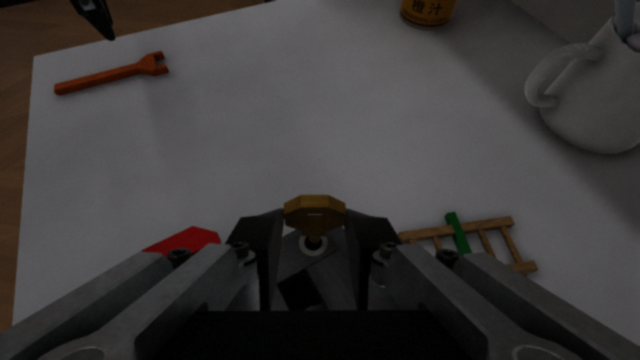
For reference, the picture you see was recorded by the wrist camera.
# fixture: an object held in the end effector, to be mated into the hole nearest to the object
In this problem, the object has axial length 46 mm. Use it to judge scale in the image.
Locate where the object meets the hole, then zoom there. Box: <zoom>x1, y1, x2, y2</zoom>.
<zoom>260, 190, 360, 290</zoom>
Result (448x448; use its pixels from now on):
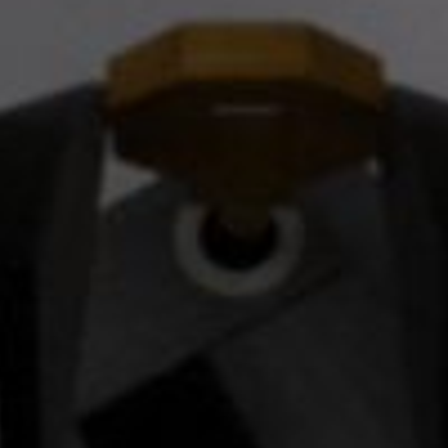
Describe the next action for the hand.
Tilt the object's rear end 3 deg away from the camera, pivoting on its leading end. Shift the object 0.8 mm left. Then slide it straight in.
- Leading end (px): (245, 225)
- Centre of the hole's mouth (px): (238, 234)
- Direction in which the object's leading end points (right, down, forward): [-0.01, 0.50, 0.86]
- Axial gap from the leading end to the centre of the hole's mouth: 1.6 mm
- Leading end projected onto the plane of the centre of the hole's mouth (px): (245, 230)
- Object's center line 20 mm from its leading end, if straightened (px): (241, 150)
